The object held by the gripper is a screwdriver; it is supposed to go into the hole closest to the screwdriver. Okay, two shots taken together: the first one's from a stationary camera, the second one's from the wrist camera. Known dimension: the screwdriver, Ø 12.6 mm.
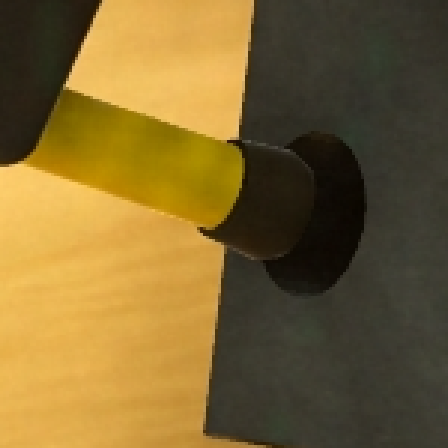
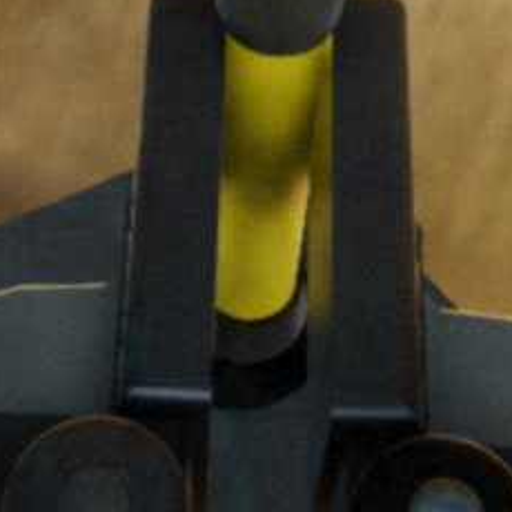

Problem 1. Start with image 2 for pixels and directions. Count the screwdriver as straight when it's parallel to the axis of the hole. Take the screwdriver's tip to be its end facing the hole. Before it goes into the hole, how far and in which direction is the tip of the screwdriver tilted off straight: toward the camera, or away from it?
9° away from the camera
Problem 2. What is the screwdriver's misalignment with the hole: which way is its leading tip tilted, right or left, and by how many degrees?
Left, 11 degrees
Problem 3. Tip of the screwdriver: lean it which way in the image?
Right
